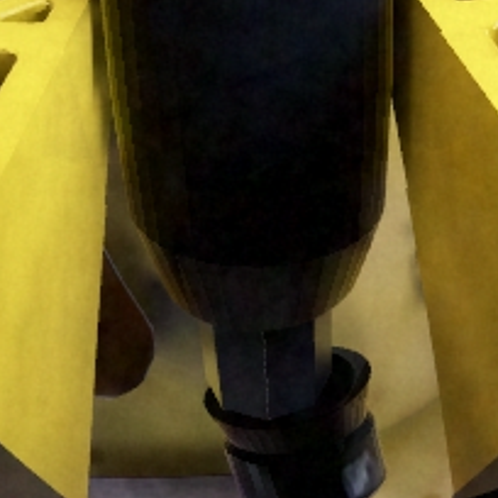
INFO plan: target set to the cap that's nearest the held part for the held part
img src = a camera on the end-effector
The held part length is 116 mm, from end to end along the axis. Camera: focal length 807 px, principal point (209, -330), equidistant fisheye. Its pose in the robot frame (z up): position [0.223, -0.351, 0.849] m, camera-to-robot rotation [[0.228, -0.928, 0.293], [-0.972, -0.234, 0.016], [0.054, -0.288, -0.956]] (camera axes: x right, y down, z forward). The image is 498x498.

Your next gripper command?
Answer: Tilt the held part's back end 7 degrees left and 14 degrees away from the camera, pivoting on its leading end. Move the held part 2.5 mm right and 1.5 mm away from the camera. Then slide it straight in.

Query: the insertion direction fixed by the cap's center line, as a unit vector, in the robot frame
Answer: [-0.91, -0.42, -0.01]

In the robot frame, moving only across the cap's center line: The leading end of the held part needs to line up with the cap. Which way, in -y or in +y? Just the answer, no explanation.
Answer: -y

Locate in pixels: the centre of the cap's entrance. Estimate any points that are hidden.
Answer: (287, 386)

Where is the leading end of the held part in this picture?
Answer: (268, 377)

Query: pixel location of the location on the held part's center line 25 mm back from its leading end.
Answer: (263, 266)

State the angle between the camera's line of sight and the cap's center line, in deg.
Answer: 55

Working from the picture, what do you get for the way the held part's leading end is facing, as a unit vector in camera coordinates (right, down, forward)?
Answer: [0.06, 1.00, -0.03]

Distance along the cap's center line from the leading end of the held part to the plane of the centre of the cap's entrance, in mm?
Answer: 3.8 mm

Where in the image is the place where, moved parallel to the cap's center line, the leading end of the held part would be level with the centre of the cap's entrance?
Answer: (273, 394)
